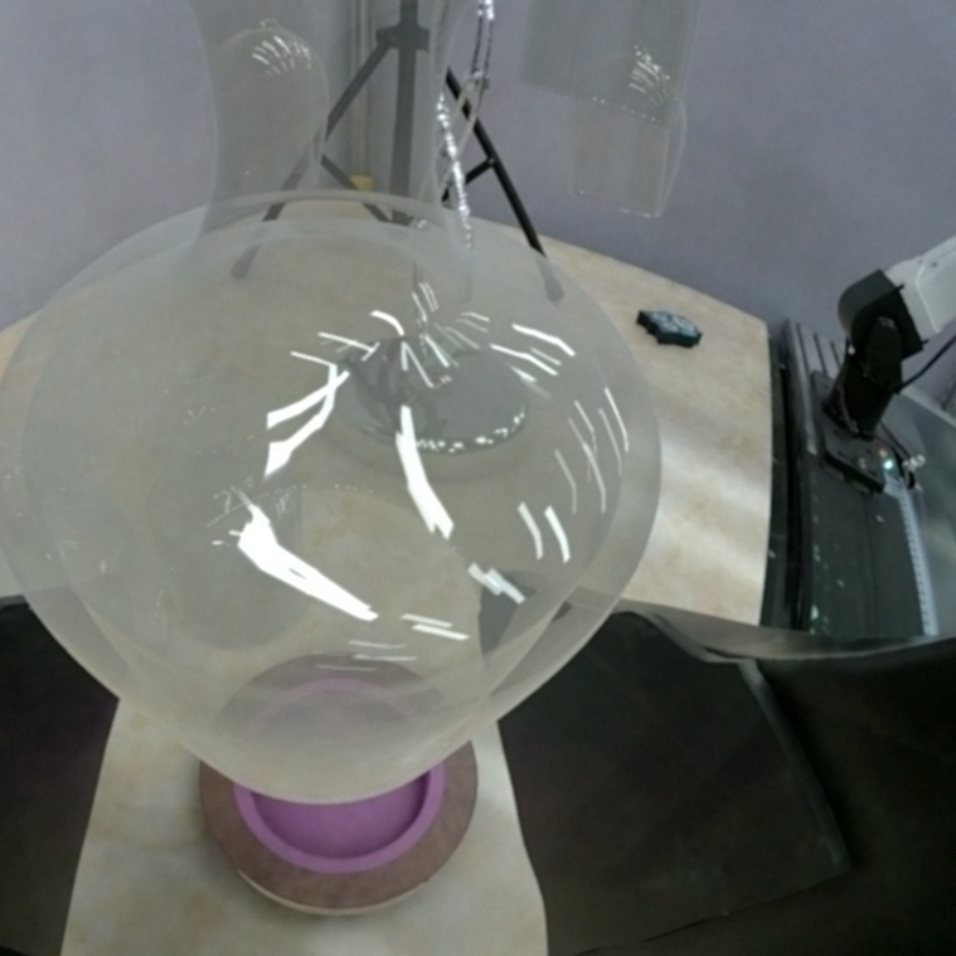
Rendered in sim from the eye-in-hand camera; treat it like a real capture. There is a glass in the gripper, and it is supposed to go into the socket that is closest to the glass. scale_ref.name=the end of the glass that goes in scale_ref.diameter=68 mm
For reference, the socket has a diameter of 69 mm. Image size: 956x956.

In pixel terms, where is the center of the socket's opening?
(338, 770)
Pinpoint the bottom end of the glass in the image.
(322, 627)
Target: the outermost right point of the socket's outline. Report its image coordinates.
(430, 768)
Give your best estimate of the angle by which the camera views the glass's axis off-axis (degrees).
21.0°
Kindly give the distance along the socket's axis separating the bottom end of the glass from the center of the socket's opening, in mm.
115.4 mm
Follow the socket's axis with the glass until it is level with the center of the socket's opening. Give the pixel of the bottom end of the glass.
(326, 799)
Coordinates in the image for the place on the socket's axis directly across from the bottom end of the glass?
(344, 581)
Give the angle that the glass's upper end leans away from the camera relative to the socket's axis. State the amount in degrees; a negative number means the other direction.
-12.6
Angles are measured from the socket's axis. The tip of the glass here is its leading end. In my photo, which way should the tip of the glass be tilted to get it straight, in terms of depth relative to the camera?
Toward the camera
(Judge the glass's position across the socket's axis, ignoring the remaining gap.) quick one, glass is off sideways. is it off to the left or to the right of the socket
to the left
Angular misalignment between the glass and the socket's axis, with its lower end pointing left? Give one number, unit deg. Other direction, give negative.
1.1
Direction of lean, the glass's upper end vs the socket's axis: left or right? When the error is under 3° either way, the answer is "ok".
ok
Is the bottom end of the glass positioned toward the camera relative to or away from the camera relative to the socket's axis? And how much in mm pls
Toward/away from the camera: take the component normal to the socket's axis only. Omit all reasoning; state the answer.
toward, 11.6 mm
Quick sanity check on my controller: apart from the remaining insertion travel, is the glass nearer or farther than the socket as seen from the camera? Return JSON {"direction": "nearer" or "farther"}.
{"direction": "nearer"}
